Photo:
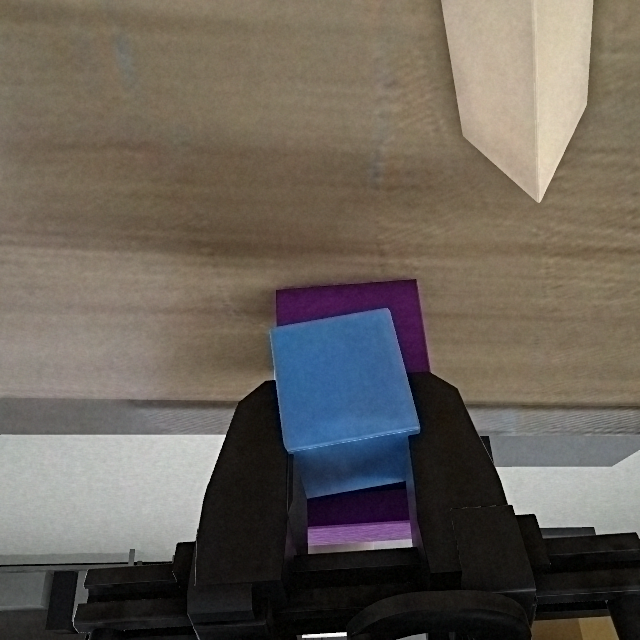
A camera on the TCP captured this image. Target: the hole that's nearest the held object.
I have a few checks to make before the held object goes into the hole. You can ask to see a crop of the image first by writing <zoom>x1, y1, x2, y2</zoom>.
<zoom>210, 320, 480, 590</zoom>
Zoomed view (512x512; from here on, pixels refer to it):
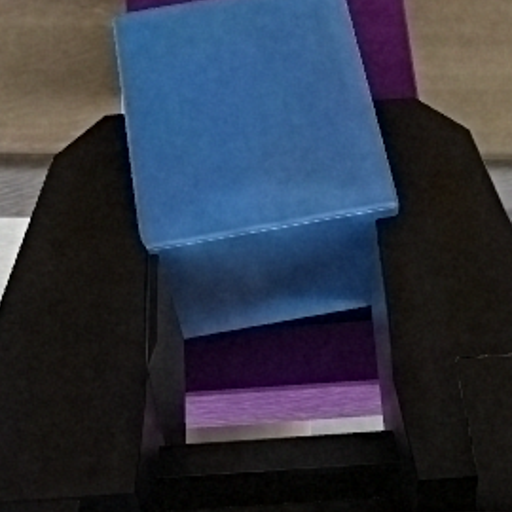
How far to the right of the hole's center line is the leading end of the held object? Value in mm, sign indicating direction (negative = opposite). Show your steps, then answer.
Leading end at (260, 211), hole at (281, 214)
Gap along the axis ≈ 11.6 mm
Pushed straight in, it lands at (262, 241)
Its miss has a component of 19.9 px to the left
Scale that way ≈ 7.28 px/mm
Offset = 19.9 / 7.28 = 2.7 mm
Answer: -2.7
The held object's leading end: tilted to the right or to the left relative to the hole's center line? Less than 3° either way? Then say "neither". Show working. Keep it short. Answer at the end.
Leading end at (260, 211)
20 mm back along its center line: (251, 139)
If it were straight, that would be at (256, 150)
The difference has a component of 4.3 px to the left
At about 8.73 px/mm, that's 4.3 / 8.73 = 0.5 mm
Its rear end leans asin(0.5 / 20) = 1° that way, so its leading end points to the right
Answer: neither
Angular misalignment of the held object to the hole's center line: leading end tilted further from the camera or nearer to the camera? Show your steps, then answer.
If it were straight, the held object would be seen about 20° from end-on
It's seen about 24° from end-on
Its rear end leans 24 - 20 = 4° further from the camera, so its leading end points nearer to the camera
Answer: Nearer
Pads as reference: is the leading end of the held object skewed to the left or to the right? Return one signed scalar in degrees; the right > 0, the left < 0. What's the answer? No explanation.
0
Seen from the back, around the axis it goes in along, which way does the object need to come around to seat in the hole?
Clockwise
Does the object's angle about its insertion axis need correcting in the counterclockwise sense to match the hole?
No.
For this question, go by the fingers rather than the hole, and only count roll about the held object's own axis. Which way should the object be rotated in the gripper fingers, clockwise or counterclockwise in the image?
Clockwise
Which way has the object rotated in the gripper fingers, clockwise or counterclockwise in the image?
Counterclockwise
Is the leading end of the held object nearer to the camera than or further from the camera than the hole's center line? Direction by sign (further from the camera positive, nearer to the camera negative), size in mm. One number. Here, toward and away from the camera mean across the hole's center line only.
-3.7
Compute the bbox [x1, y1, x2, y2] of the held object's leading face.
[143, 94, 391, 342]
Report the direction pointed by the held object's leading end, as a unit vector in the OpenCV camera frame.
[0.09, 0.56, 0.82]
